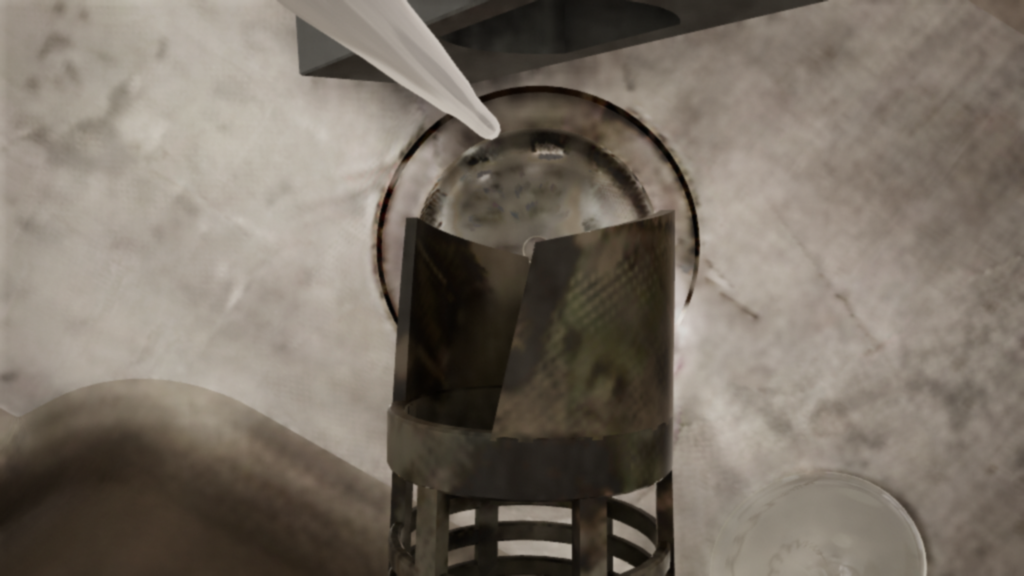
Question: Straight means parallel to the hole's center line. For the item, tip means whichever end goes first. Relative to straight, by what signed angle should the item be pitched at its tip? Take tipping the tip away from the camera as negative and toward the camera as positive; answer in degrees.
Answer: +9°
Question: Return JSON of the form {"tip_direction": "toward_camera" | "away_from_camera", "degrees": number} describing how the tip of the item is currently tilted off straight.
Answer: {"tip_direction": "away_from_camera", "degrees": 9}
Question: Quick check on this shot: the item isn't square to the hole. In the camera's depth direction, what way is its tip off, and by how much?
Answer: Away from the camera, 9°
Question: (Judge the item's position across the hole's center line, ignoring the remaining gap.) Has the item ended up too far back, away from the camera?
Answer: No
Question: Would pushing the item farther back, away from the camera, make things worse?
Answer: No
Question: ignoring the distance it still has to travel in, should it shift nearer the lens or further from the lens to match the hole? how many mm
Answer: further from the lens, 29 mm
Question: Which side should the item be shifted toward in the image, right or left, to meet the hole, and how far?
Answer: Right, 5 mm
